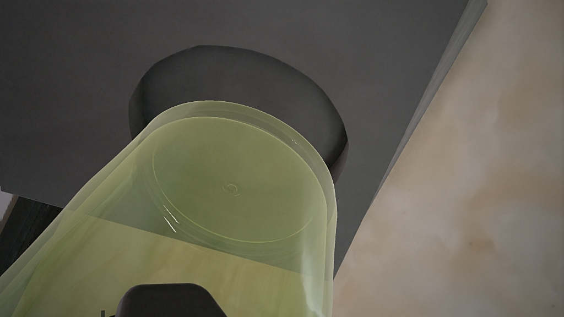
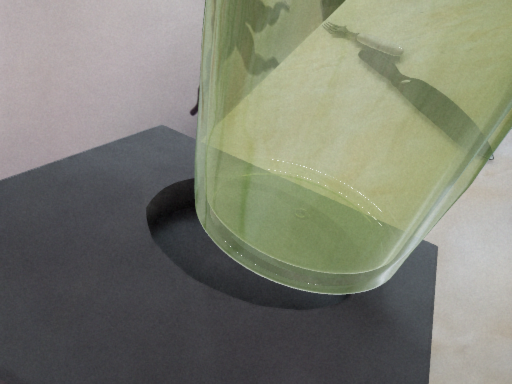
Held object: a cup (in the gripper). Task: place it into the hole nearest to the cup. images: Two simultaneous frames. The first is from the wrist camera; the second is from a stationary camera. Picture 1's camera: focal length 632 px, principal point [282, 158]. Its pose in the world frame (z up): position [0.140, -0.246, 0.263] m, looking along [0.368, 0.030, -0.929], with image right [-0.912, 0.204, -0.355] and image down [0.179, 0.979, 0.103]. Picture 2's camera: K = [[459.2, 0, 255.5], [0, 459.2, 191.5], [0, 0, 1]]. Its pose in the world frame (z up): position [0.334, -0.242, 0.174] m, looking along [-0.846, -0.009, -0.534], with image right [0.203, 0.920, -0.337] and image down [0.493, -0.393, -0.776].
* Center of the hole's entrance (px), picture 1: [235, 141]
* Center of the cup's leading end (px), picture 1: [235, 181]
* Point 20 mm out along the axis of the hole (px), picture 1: [220, 187]
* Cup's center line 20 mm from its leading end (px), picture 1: [214, 229]
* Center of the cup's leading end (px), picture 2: [297, 221]
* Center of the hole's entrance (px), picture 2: [258, 230]
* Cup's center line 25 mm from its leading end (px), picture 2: [324, 148]
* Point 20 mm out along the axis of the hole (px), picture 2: [277, 173]
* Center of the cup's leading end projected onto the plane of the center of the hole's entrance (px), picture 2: [290, 240]
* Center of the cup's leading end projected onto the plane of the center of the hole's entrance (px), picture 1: [240, 166]
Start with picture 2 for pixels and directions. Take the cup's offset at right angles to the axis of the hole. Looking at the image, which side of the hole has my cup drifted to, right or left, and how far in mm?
Right, 10.1 mm
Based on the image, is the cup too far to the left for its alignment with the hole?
No
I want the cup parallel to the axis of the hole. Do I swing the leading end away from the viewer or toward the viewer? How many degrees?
4.4 deg toward
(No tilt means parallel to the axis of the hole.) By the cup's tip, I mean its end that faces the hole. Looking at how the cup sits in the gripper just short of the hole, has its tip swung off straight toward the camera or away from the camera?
Its tip has swung 4.4° away from the camera.
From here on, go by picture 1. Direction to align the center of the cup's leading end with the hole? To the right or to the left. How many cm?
0.36 cm left
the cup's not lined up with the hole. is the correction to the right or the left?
to the left
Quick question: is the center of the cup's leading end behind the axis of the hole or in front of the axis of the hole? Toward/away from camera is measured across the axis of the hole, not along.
Behind
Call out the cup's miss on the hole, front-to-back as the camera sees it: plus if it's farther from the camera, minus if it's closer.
+9.5 mm
